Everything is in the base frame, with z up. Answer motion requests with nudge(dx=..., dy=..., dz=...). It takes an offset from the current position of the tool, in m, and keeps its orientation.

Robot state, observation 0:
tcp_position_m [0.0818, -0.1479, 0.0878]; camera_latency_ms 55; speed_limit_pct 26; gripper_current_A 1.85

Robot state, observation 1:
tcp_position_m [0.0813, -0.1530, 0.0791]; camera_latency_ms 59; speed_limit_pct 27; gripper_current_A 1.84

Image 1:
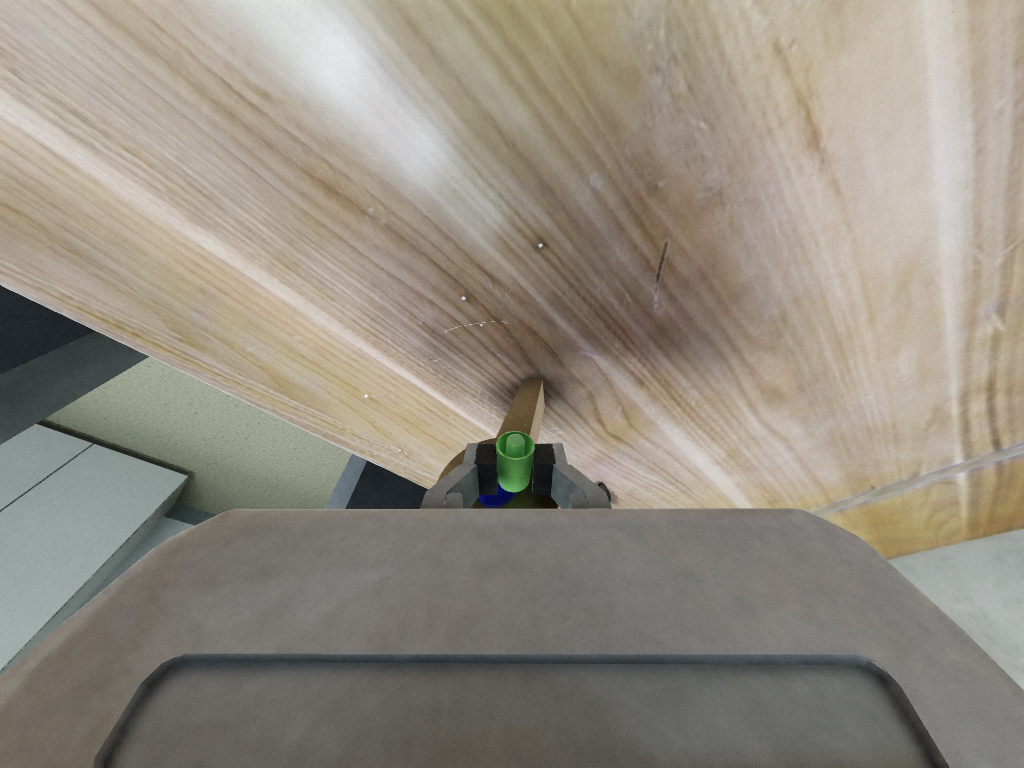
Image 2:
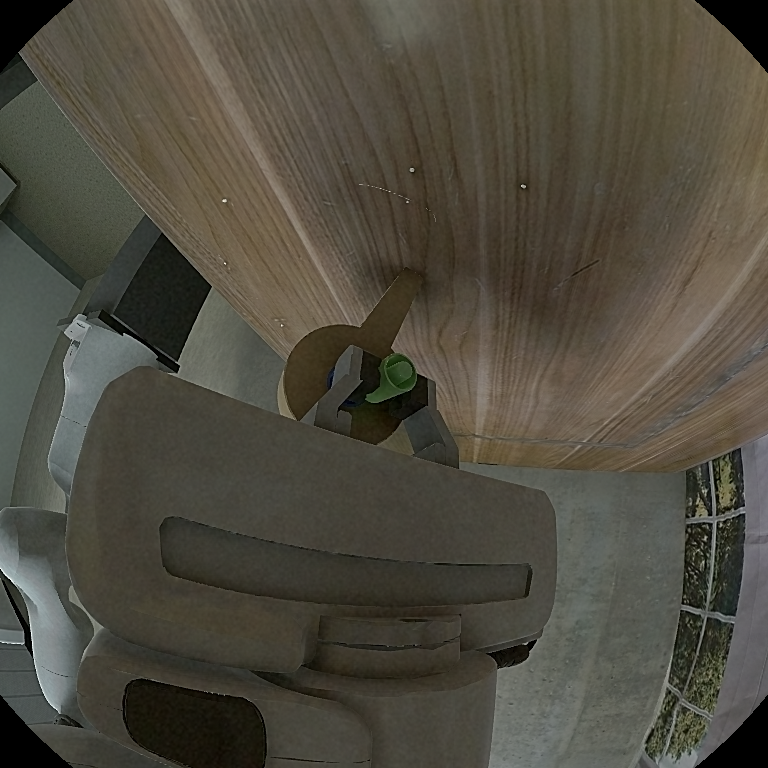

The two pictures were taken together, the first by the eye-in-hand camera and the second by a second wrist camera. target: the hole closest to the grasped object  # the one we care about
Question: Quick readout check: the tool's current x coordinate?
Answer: 0.0813 m
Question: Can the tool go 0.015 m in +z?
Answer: nudge(dx=0.0000, dy=0.0000, dz=0.0150)
